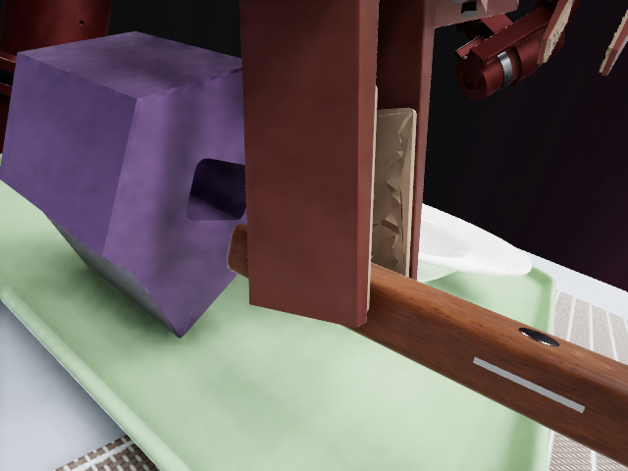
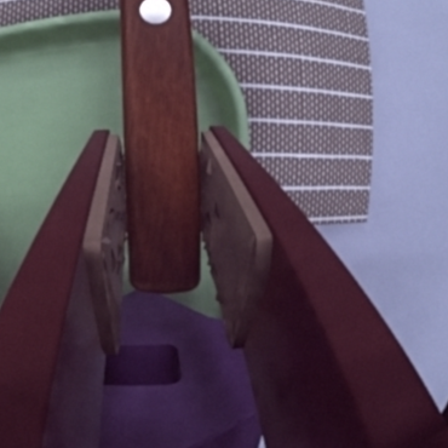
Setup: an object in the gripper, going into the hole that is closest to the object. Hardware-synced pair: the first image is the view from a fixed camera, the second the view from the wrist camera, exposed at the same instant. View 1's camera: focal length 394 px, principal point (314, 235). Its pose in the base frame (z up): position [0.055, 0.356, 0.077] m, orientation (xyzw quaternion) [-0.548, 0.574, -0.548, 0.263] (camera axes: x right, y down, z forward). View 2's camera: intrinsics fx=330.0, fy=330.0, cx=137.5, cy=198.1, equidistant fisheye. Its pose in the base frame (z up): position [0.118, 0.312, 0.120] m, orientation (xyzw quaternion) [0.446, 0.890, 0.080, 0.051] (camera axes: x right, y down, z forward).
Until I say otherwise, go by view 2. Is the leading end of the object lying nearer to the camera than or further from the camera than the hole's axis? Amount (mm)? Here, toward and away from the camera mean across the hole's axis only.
6.0 mm further
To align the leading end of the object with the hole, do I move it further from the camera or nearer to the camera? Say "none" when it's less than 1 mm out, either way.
Nearer
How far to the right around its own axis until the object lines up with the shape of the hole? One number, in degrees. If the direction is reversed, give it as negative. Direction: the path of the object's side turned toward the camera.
1
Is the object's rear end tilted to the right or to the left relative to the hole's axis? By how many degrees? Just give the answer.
1 deg right
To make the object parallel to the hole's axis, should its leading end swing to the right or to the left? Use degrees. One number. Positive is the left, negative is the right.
-1
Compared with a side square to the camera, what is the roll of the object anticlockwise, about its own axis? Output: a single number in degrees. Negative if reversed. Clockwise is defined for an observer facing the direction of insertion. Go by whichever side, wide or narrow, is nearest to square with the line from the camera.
0
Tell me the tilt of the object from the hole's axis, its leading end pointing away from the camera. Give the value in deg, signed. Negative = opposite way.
5
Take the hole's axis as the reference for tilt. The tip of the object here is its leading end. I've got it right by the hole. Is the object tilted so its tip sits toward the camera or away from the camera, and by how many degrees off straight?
Tip away from the camera, 5°
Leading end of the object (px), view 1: (246, 242)
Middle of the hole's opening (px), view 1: (222, 191)
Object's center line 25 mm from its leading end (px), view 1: (332, 281)
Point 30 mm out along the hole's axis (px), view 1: (308, 233)
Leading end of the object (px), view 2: (164, 286)
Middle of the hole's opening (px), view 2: (135, 363)
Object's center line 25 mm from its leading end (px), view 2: (162, 188)
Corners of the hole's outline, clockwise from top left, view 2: (97, 345), (179, 343), (182, 384), (85, 384)
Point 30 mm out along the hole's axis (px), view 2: (125, 257)
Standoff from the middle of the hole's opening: 19.3 mm
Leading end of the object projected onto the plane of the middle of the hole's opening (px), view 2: (167, 348)
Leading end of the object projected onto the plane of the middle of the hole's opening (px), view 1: (193, 213)
